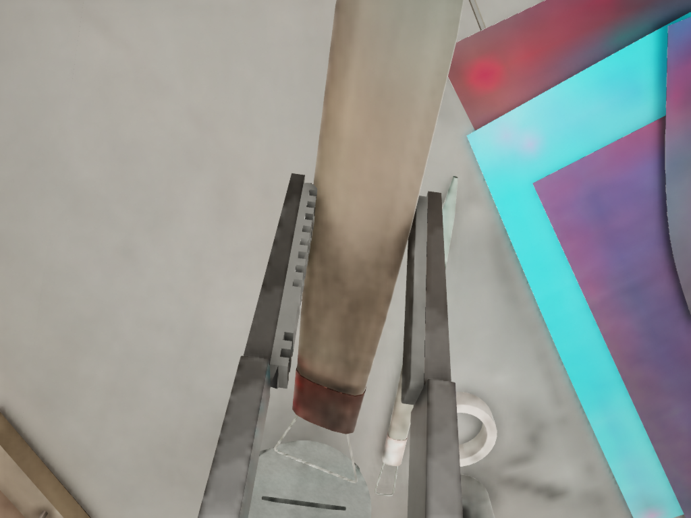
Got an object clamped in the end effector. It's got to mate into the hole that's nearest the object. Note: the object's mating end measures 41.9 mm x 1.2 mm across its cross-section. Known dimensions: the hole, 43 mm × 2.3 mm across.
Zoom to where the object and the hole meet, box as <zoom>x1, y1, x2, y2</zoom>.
<zoom>130, 158, 490, 518</zoom>
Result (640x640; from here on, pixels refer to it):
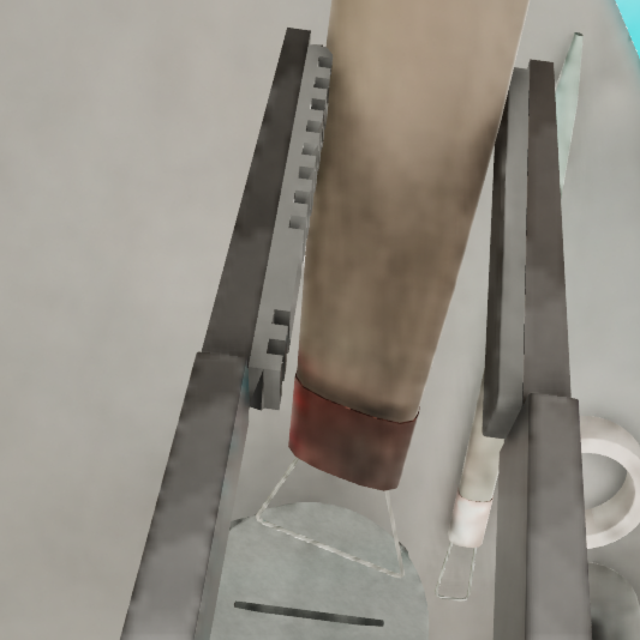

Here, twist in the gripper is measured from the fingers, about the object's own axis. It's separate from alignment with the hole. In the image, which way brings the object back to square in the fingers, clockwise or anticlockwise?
anticlockwise

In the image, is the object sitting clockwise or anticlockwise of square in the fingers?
clockwise

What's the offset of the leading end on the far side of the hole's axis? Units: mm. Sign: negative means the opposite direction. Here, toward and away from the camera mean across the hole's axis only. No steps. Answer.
4.3

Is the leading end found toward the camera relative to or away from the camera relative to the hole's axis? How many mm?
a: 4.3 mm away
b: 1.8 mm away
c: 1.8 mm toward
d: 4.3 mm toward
a

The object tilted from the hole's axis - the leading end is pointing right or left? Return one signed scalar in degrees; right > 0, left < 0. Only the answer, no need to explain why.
0

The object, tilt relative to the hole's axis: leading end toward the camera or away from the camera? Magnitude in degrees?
1° away

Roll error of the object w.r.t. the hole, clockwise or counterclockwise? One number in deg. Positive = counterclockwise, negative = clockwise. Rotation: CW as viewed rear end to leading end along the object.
-15
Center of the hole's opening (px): [309, 614]
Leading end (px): [328, 549]
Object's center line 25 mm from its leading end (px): [336, 506]
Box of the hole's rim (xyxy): [233, 602, 384, 626]
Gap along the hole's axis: 34.0 mm
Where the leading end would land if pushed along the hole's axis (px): [318, 600]
